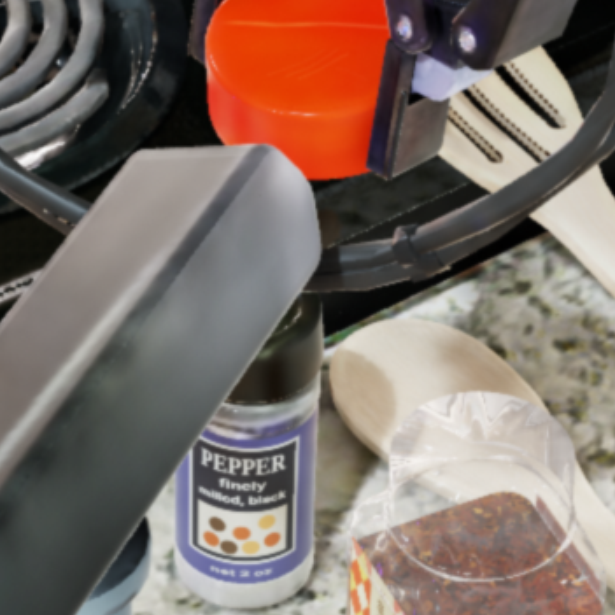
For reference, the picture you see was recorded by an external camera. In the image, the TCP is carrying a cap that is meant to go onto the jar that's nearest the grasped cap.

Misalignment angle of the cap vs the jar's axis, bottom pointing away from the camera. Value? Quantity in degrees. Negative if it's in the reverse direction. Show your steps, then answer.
If it were straight, the cap would be seen about 51° from end-on
It's seen about 46° from end-on
Its tail end leans 51 - 46 = 5° nearer to the camera, so its bottom points further from the camera
Answer: 5
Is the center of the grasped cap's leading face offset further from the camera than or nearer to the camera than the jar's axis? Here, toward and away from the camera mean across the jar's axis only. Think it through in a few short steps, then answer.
Bottom at (323, 101), jar at (483, 456)
Gap along the axis ≈ 126.9 mm
Pushed straight on, it lands at (310, 469)
Its miss has a component of 23.2 px nearer to the camera
Scale that way ≈ 2.62 px/mm
Offset = 23.2 / 2.62 = 8.9 mm
Answer: Nearer
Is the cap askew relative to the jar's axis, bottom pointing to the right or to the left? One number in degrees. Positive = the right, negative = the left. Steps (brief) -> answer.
Bottom at (323, 101)
20 mm back along its center line: (320, 41)
If it were straight, that would be at (326, 36)
The difference has a component of 5.6 px to the left
At about 4.16 px/mm, that's 5.6 / 4.16 = 1.3 mm
Its tail end leans asin(1.3 / 20) = 4° that way, so its bottom points to the right
Answer: 4
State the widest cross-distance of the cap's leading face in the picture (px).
230
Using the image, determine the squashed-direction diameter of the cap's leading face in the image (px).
159
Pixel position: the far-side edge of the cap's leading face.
(329, 22)
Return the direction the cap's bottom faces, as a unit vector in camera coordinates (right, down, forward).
[0.00, 0.67, 0.74]
